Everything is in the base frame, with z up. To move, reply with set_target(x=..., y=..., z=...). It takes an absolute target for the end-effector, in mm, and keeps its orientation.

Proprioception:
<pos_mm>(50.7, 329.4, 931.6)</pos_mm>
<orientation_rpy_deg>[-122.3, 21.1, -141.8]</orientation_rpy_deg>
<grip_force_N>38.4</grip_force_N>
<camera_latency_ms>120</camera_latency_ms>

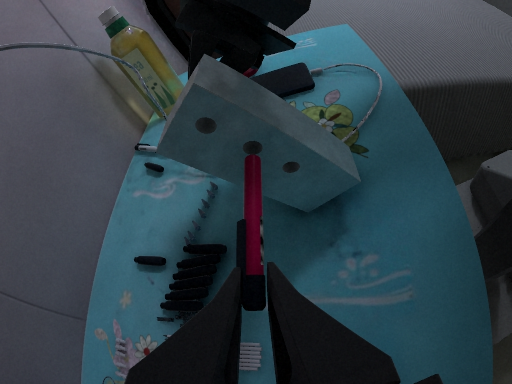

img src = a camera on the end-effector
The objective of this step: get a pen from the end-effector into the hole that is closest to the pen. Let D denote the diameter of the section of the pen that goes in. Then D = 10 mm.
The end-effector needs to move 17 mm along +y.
set_target(x=50.7, y=346.4, z=931.6)
